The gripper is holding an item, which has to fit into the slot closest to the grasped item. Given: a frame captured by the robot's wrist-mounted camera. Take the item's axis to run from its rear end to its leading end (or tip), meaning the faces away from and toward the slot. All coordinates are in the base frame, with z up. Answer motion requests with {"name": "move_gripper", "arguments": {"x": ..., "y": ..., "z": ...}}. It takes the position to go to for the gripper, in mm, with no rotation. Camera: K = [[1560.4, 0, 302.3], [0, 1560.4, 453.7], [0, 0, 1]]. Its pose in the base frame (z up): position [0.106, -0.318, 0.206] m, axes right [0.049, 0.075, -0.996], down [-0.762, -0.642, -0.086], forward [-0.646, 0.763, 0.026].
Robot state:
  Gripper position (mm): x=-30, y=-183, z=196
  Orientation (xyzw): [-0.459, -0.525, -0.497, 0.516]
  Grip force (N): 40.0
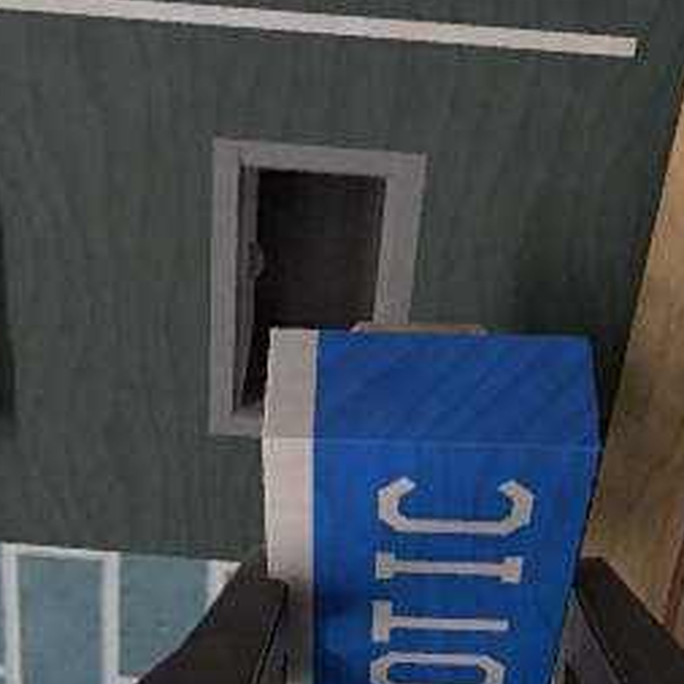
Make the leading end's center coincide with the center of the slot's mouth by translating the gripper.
{"name": "move_gripper", "arguments": {"x": -26, "y": -164, "z": 211}}
